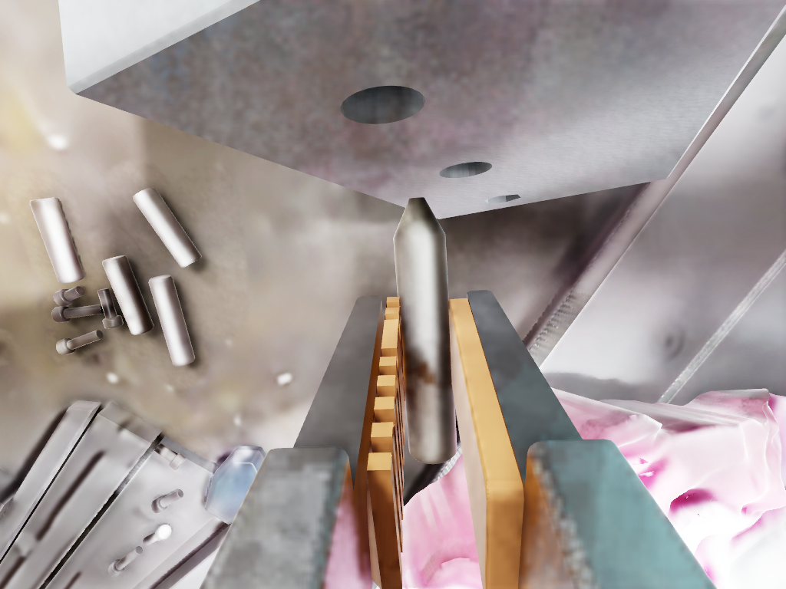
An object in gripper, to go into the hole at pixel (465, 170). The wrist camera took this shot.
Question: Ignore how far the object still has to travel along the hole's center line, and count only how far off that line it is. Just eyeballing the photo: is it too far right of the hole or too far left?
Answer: It's too far left.
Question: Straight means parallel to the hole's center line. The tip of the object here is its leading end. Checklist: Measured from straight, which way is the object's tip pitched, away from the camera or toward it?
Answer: The tip is pitched 9° toward the camera.
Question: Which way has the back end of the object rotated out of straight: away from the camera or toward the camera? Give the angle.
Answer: Away from the camera, 9°
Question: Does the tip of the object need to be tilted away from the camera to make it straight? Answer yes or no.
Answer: yes
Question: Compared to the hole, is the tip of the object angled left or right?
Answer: Right.
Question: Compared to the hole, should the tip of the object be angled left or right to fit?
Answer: Left.
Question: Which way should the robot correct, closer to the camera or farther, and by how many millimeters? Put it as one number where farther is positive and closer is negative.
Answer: +7.7 mm
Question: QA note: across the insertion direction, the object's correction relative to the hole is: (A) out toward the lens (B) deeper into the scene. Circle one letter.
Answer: B
